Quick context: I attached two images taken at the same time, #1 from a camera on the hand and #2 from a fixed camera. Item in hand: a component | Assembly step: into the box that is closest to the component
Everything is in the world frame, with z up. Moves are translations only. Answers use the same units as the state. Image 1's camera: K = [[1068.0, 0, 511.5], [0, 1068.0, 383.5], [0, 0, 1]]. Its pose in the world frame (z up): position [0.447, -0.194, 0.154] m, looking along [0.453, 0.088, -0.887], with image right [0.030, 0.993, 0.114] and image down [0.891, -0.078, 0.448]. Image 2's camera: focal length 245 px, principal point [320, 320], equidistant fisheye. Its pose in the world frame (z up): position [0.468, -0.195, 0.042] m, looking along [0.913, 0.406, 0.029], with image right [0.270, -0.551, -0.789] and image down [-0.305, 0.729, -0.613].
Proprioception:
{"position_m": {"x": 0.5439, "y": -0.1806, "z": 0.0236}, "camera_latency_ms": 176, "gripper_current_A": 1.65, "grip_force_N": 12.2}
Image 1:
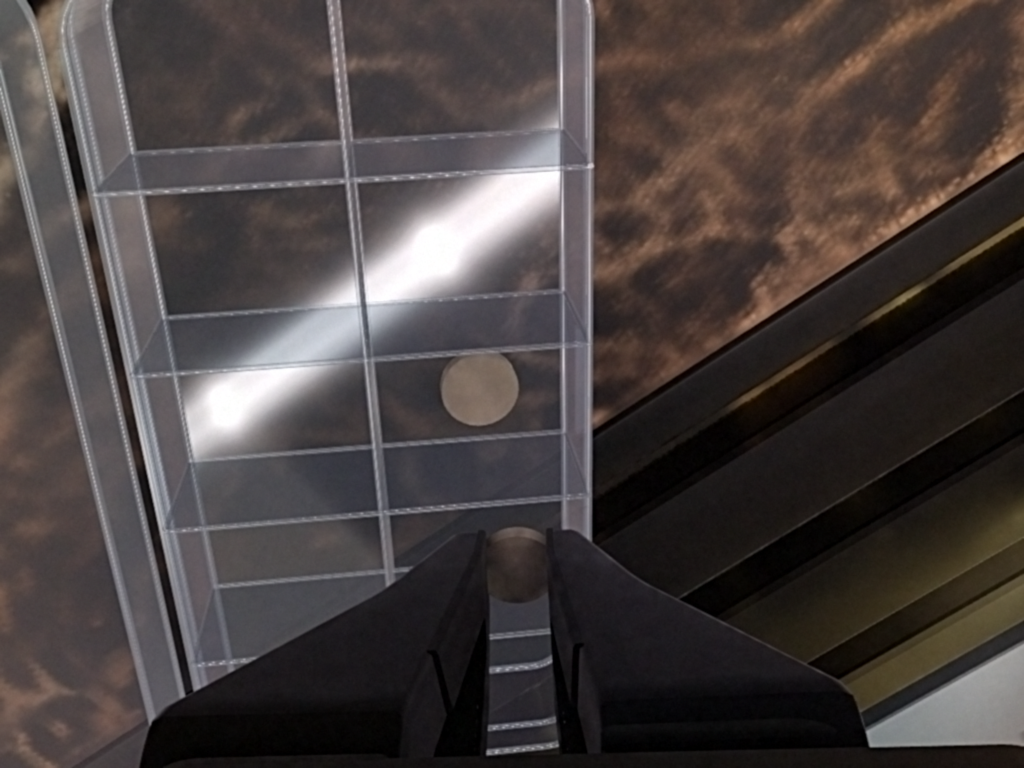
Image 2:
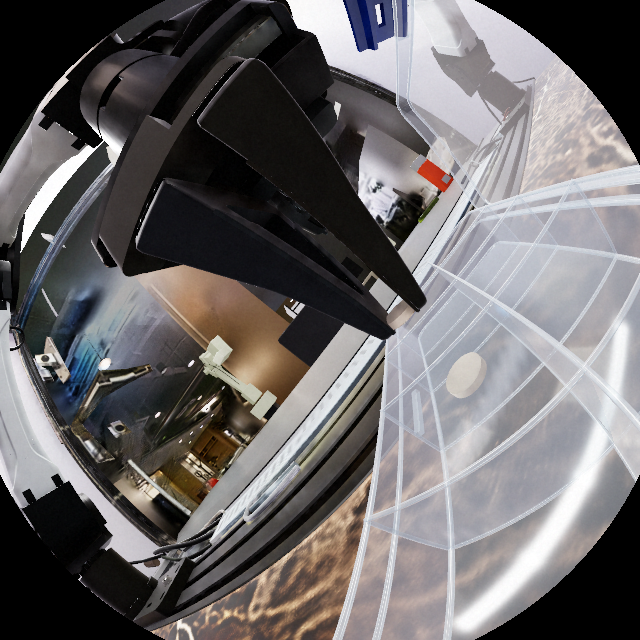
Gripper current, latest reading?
1.65 A
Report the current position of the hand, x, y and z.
{"x": 0.5439, "y": -0.1806, "z": 0.0236}
